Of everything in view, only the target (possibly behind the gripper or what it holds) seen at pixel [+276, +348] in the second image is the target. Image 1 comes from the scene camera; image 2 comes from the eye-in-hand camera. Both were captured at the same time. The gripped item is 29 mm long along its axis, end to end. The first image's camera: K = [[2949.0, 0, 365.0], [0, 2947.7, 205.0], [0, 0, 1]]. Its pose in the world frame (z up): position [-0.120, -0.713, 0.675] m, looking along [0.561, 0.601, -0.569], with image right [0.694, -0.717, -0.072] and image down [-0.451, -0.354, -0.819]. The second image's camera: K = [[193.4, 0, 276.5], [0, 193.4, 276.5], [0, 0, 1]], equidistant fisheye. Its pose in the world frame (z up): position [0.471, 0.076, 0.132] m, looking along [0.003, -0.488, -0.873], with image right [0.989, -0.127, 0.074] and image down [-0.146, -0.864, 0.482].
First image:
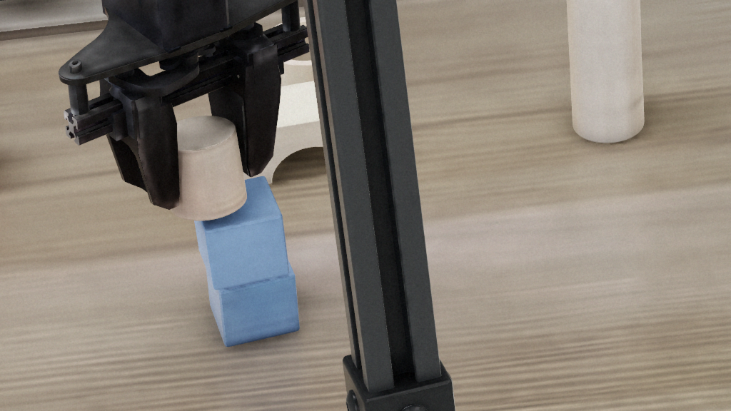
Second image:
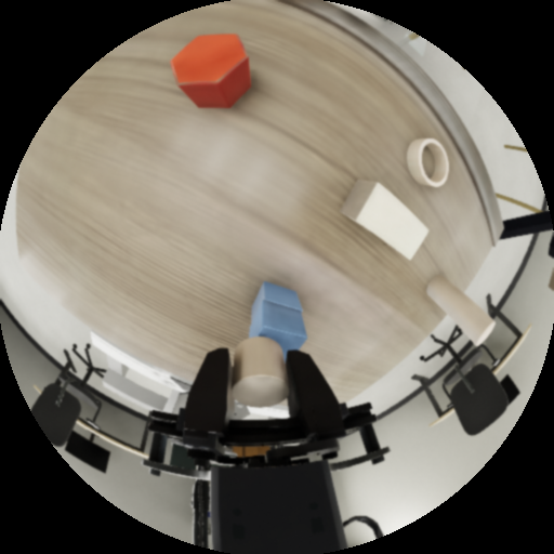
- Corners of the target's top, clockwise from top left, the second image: [262, 326], [308, 338], [288, 364], [246, 356]
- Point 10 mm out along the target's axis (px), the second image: [278, 361]
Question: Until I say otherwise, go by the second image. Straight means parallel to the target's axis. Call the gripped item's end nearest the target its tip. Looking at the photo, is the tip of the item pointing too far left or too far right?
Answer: It's pointing too far left.
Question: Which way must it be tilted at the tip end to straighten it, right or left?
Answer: right
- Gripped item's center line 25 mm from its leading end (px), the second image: [260, 387]
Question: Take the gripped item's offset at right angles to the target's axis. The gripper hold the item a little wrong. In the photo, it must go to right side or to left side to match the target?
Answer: Right side
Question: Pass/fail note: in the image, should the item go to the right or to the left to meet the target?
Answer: To the right
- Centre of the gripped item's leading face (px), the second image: [258, 354]
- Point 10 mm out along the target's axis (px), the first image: [232, 179]
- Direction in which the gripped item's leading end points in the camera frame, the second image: [-0.11, -0.36, 0.93]
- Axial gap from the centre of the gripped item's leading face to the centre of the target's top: 5 mm
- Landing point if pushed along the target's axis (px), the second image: [258, 348]
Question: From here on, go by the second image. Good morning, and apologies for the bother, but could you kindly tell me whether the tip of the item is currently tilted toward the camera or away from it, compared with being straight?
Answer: Away
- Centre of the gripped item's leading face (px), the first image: [208, 203]
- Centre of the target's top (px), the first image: [235, 201]
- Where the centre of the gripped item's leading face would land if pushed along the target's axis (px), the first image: [210, 213]
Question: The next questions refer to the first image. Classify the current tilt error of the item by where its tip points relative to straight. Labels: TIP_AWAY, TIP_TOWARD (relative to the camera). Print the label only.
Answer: TIP_TOWARD
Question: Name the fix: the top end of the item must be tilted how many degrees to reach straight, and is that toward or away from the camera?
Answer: 8 degrees toward the camera
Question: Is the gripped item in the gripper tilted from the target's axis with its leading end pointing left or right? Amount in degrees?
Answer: Right, 3°
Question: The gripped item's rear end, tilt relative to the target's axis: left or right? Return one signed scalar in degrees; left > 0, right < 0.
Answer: 3
